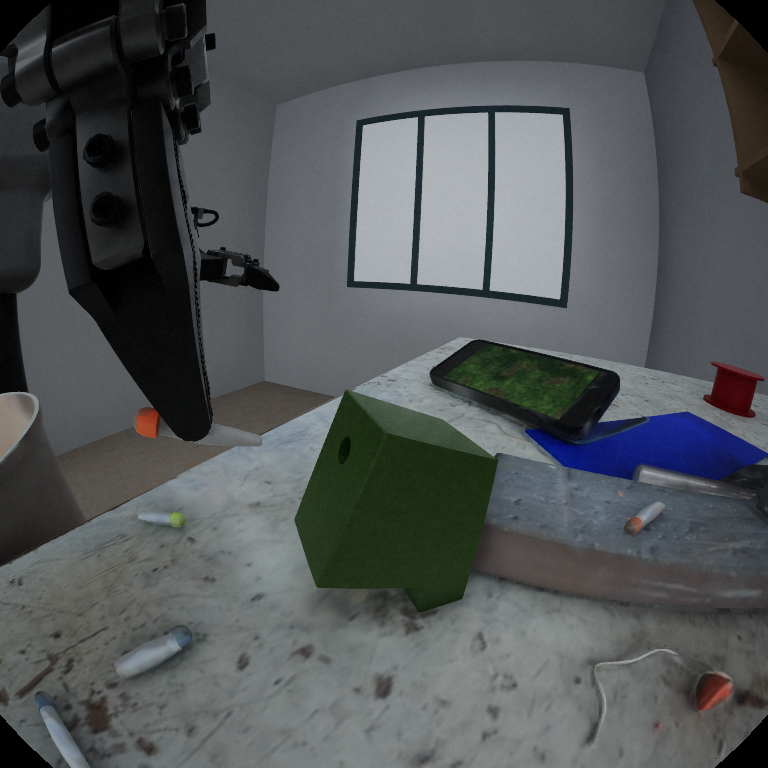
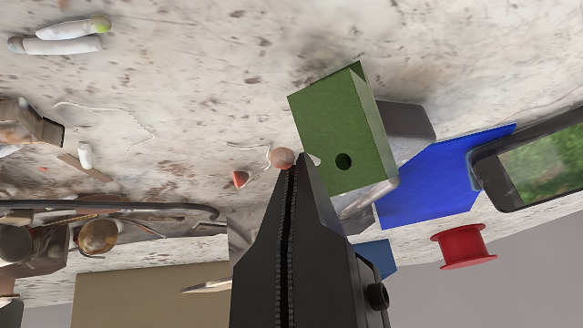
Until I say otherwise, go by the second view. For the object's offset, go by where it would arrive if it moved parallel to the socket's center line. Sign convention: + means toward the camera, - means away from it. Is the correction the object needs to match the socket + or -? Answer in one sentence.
The correction is +.

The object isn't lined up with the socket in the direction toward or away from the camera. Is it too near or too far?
Too far

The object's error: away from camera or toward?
Away from the camera.

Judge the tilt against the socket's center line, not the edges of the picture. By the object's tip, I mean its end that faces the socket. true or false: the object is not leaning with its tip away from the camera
true

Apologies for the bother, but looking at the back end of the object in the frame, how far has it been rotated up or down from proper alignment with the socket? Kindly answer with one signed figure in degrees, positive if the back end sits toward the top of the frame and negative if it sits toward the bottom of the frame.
+6°

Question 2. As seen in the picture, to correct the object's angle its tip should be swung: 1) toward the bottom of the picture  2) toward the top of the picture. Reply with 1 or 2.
2

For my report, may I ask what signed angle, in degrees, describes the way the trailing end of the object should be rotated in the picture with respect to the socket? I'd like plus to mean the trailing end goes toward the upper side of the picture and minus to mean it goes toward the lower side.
-6°
